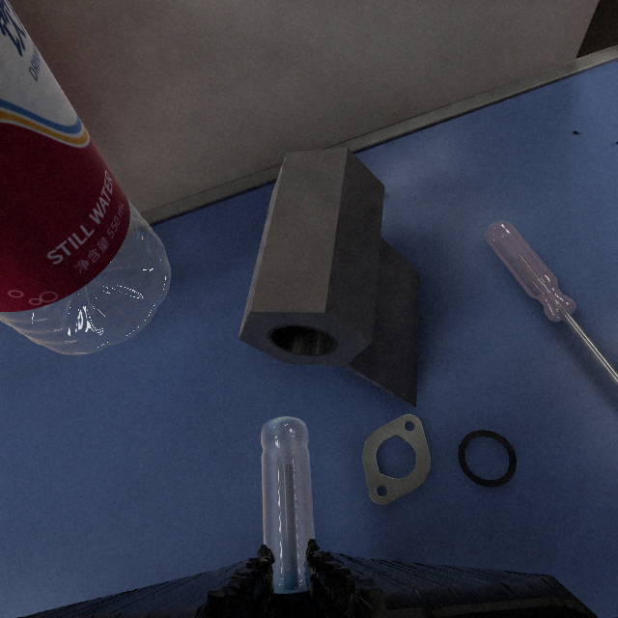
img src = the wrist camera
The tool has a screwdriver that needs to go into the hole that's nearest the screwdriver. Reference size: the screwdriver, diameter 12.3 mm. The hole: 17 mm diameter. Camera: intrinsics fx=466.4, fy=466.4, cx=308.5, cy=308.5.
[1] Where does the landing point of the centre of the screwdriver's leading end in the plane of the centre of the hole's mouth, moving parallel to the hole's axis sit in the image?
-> [294, 351]
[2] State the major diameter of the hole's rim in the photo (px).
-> 64
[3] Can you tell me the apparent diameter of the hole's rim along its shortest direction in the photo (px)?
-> 27
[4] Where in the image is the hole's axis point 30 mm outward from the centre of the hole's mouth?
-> [284, 455]
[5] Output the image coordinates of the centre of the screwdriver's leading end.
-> [283, 417]
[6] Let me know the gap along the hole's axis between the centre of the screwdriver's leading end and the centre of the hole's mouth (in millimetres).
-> 18.9
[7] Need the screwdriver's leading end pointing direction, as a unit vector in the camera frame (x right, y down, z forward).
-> [-0.06, -0.93, 0.37]
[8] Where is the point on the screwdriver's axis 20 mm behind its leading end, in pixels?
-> [287, 498]
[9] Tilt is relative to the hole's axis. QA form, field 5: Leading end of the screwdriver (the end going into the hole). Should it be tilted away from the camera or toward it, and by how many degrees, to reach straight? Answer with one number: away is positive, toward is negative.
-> 6°
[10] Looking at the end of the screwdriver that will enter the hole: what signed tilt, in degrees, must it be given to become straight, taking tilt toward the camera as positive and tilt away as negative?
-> -6°
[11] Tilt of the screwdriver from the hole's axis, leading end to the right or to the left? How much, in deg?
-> 12° left
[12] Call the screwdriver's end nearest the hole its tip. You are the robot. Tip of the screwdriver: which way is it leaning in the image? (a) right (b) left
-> b
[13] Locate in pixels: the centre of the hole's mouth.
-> [302, 341]
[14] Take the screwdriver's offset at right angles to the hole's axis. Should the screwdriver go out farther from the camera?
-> No
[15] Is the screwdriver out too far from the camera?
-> Yes
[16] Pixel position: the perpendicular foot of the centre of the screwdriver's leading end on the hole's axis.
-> [291, 409]
